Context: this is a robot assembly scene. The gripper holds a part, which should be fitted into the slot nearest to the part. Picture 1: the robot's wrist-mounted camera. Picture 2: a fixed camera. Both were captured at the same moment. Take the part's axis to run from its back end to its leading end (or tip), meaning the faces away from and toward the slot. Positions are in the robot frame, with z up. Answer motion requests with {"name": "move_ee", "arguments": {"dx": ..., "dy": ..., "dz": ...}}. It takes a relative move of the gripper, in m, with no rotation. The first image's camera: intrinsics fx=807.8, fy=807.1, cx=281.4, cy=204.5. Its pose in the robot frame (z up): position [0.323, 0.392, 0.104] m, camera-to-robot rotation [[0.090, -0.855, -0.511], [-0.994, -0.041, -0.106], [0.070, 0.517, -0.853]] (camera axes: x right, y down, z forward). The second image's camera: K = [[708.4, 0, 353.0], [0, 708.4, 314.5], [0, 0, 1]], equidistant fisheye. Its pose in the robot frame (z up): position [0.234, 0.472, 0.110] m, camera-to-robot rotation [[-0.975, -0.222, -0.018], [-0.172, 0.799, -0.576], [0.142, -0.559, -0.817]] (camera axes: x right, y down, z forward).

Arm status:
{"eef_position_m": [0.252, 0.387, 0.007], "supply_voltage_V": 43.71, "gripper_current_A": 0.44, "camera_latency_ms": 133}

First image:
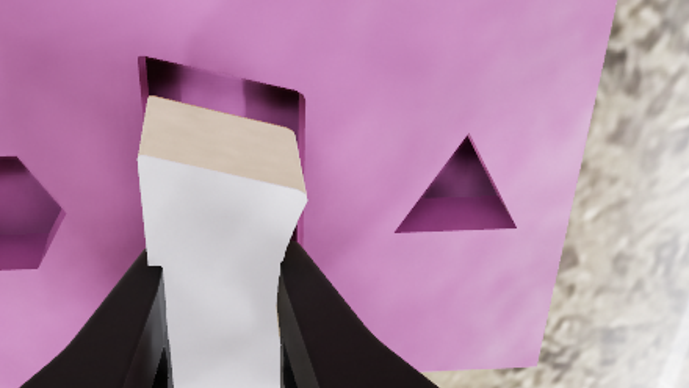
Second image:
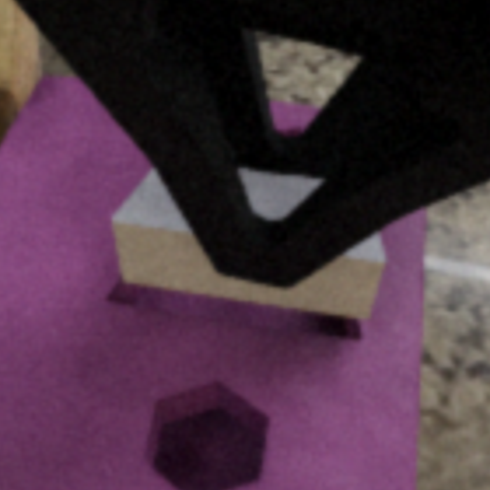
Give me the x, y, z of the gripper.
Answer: [0.252, 0.387, 0.007]
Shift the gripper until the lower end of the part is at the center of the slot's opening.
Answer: {"name": "move_ee", "arguments": {"dx": 0.002, "dy": 0.000, "dz": -0.005}}
